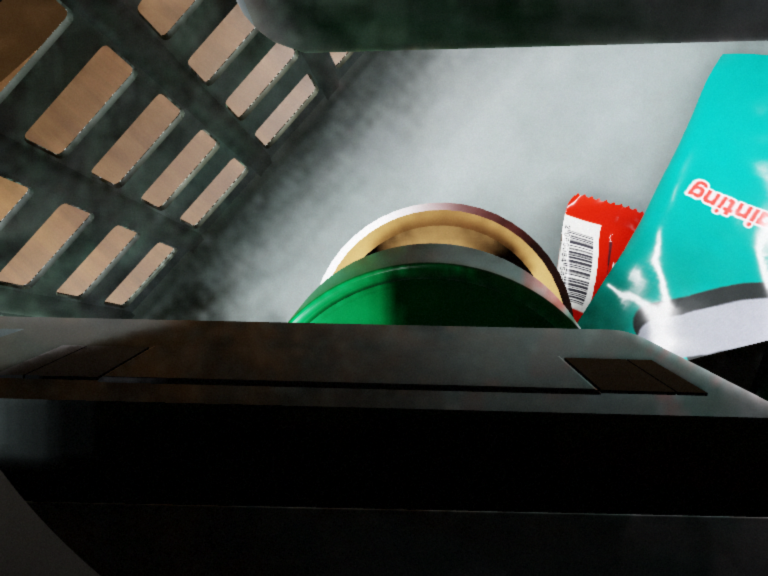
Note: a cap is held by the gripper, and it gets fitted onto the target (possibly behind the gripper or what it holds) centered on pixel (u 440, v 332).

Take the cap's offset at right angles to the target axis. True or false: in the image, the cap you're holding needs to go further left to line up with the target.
False
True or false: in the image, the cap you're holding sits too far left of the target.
True
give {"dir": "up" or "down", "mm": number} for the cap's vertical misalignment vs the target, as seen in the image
{"dir": "down", "mm": 14.9}
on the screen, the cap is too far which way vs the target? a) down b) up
a
